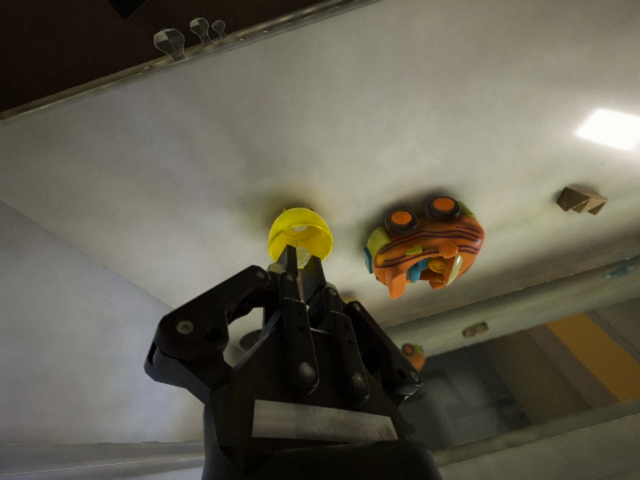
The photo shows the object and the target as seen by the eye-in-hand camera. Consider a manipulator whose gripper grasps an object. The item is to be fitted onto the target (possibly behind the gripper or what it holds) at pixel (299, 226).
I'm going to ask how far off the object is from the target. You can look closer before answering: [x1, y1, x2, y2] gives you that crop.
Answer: [240, 200, 340, 300]
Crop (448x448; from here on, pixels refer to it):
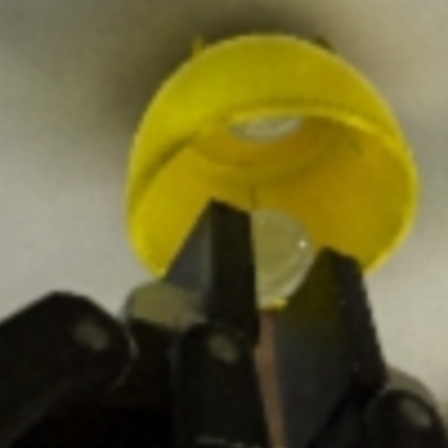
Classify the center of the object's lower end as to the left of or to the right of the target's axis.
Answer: left
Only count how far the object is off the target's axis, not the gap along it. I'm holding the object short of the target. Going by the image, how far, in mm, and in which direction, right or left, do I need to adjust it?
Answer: 6.1 mm, right
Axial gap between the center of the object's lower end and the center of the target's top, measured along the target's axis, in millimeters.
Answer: 36.2 mm
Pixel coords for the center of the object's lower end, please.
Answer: (259, 250)
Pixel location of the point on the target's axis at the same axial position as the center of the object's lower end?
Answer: (292, 245)
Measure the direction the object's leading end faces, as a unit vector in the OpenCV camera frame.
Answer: [-0.16, -0.50, 0.85]
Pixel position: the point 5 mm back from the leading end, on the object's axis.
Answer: (261, 266)
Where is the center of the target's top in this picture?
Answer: (267, 118)
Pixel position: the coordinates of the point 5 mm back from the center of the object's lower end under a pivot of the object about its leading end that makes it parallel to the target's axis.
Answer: (262, 271)
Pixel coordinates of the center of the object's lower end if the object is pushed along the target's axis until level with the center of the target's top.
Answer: (238, 123)
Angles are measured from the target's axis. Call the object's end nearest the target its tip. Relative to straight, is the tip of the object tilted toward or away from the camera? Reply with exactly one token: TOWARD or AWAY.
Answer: AWAY
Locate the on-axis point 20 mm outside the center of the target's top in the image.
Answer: (280, 184)
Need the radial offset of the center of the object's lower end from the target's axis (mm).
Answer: 6.1 mm
